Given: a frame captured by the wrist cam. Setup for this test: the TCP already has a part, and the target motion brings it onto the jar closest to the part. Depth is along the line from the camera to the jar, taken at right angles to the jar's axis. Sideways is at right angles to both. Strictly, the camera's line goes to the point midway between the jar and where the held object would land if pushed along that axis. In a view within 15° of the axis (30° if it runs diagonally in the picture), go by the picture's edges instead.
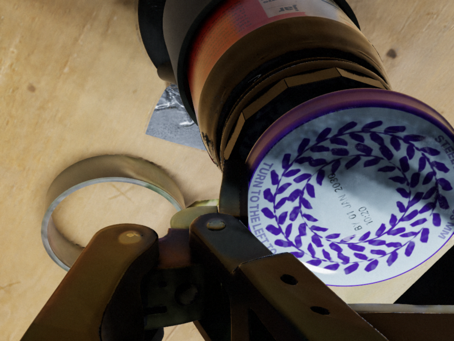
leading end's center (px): [350, 190]
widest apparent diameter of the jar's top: 192 px
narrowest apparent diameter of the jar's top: 146 px
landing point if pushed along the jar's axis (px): [336, 163]
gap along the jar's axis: 14 mm
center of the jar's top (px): [320, 163]
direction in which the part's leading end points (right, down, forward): [0.01, -0.54, 0.84]
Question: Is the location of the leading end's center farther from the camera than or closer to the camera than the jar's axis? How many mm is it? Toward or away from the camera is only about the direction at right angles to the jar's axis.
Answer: 3 mm farther
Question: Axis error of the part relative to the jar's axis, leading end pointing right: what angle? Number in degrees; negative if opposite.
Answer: 7
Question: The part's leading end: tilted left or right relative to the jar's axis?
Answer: right
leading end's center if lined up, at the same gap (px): [333, 190]
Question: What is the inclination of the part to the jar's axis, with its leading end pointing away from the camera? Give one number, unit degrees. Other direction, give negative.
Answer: 7
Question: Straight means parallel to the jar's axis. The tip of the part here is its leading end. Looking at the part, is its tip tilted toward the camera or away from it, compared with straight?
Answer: away
